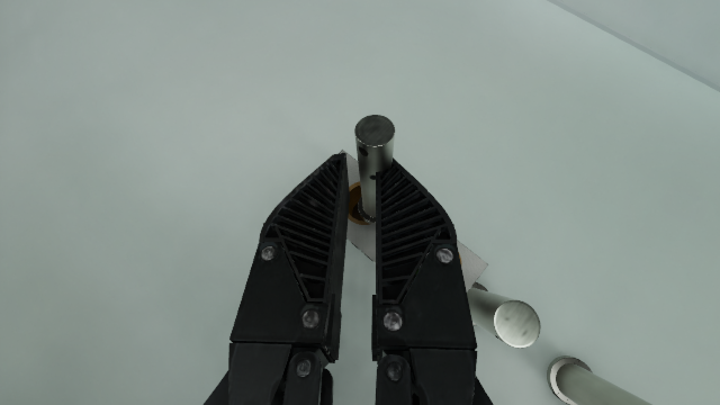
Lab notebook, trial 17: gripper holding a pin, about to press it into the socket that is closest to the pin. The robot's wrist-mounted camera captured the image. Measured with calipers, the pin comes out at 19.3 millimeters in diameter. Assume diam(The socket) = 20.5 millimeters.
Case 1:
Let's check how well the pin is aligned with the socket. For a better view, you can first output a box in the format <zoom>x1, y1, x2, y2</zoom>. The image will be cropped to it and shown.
<zoom>310, 130, 440, 260</zoom>
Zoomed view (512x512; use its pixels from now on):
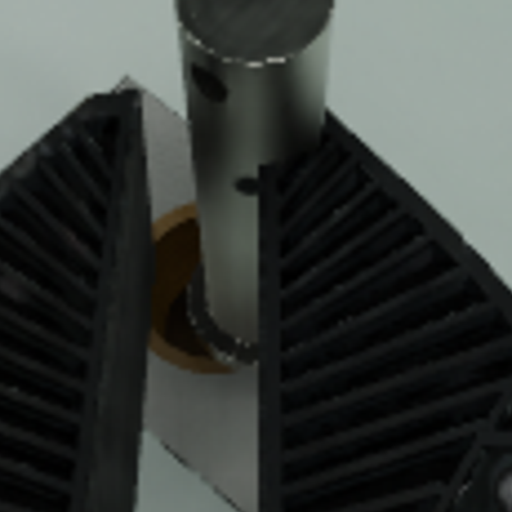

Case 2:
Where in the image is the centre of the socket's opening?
[212, 285]

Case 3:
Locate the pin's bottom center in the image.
[258, 305]

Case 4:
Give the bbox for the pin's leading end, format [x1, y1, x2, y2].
[187, 242, 329, 372]

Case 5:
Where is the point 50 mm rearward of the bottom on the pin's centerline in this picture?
[255, 92]

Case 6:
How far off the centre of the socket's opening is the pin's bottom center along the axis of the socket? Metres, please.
Can't tell exactly from nearly end-on: probably 0.0000 to 0.0100 m. A look from the side would help.

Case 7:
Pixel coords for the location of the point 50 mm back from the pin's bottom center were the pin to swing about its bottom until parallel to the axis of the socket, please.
[252, 204]

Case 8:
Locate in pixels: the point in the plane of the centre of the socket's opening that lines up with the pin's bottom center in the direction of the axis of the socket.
[258, 310]

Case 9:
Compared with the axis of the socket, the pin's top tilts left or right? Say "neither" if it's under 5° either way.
neither

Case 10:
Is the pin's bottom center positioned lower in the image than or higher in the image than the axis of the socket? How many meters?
Lower, 0.0036 m

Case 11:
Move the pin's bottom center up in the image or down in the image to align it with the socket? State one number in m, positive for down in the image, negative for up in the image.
-0.0036

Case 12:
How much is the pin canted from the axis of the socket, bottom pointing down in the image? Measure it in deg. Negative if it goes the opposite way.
13.2

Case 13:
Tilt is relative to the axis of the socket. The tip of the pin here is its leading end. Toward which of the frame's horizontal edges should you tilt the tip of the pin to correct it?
Toward the top edge

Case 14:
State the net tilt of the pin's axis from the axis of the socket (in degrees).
13.2°
